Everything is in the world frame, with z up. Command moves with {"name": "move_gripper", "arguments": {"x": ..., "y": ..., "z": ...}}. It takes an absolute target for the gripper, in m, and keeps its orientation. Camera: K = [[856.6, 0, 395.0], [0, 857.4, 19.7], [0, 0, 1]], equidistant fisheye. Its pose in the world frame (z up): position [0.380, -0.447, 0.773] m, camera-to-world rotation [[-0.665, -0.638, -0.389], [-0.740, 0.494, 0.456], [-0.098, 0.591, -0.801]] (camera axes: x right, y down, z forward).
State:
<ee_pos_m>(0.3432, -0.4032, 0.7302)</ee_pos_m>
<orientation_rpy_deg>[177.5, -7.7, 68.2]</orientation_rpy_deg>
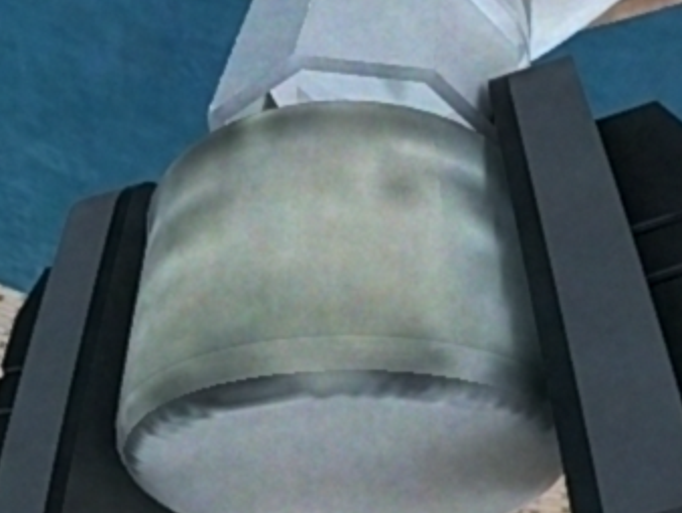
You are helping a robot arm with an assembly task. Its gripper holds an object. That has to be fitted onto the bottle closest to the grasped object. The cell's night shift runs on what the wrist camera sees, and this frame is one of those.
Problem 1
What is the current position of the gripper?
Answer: (0.3432, -0.4032, 0.7302)

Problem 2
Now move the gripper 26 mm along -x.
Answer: {"name": "move_gripper", "arguments": {"x": 0.3172, "y": -0.4032, "z": 0.7302}}

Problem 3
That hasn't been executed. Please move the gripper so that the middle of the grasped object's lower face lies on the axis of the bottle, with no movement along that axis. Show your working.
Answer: Now at (0.3432, -0.4032, 0.7302)
Move by (0.0027, -0.0035, 0.0000)
x: 0.3432 + 0.0027 = 0.3459
y: -0.4032 - 0.0035 = -0.4067
z: 0.7302 + 0.0000 = 0.7302
So: {"name": "move_gripper", "arguments": {"x": 0.3459, "y": -0.4067, "z": 0.7302}}
